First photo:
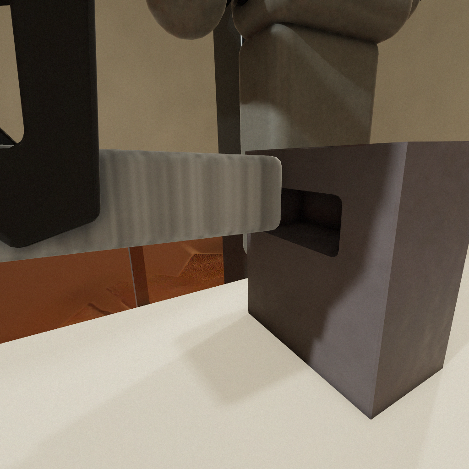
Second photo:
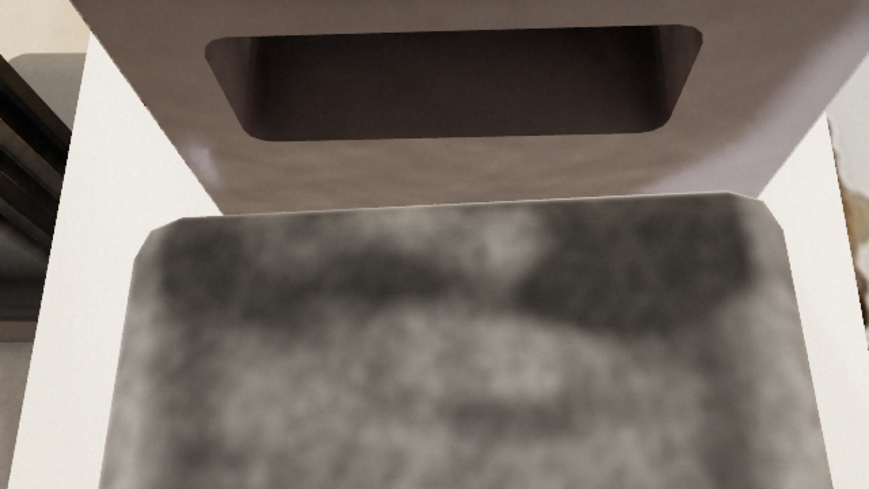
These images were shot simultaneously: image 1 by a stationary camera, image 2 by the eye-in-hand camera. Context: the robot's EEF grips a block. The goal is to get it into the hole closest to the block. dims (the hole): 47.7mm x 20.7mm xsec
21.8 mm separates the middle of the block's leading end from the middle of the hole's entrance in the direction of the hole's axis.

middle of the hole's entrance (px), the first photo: (290, 215)
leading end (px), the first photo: (241, 191)
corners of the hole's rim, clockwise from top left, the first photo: (256, 184), (342, 195), (338, 259), (256, 229)
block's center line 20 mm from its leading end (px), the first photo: (185, 192)
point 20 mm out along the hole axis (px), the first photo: (246, 223)
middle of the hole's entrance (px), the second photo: (452, 90)
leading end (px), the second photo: (455, 247)
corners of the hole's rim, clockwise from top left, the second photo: (194, 38), (711, 23), (663, 132), (249, 142)
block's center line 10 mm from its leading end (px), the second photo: (457, 365)
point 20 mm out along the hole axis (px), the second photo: (454, 272)
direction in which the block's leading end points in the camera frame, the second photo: [0.00, -0.91, 0.41]
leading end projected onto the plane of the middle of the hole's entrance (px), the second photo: (453, 23)
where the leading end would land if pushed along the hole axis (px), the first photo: (291, 186)
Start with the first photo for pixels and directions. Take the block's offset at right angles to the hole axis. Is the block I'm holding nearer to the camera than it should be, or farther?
It's nearer than it should be.
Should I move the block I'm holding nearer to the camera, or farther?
I should move it farther.
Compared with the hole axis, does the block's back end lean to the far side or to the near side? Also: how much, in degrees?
1 degree to the near side
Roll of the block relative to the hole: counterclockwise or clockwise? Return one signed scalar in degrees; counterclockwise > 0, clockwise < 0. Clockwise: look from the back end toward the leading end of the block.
3
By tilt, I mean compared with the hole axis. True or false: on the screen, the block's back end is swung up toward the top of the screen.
True
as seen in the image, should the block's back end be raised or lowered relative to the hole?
it should be lowered.
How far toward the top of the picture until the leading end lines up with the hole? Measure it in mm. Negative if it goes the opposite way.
-11.2
